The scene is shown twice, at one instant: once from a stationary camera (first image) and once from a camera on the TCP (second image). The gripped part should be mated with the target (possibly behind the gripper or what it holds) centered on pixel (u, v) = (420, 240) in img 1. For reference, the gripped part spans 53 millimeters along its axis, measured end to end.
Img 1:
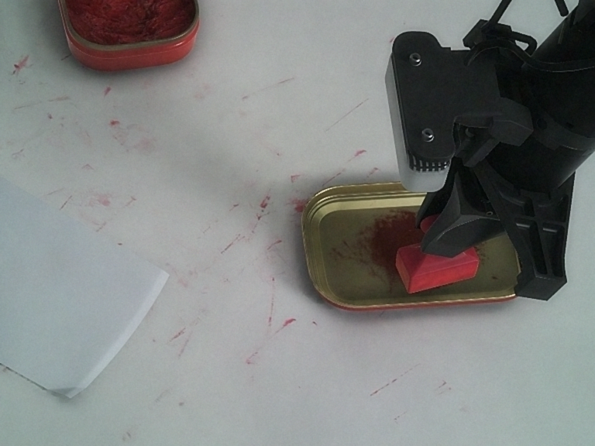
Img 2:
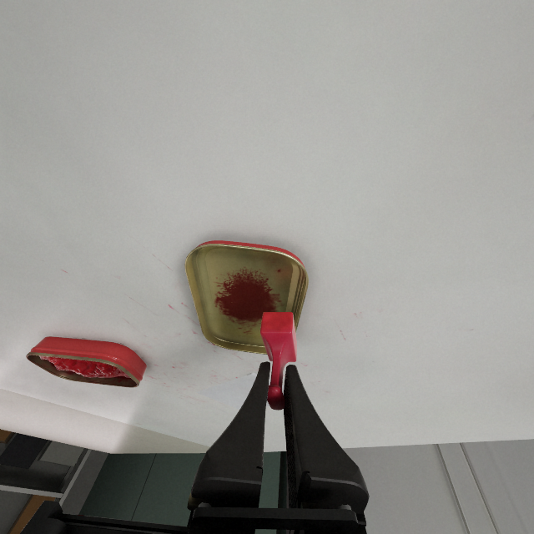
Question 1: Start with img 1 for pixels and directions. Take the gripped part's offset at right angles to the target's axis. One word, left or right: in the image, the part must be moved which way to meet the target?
left
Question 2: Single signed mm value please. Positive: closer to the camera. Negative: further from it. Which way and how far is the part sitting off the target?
26
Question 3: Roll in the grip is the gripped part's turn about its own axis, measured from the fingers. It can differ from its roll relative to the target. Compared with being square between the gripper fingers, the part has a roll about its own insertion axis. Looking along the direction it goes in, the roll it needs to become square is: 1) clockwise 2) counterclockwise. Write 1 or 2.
1
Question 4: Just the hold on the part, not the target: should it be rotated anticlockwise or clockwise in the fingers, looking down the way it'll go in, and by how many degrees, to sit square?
Clockwise, 12°
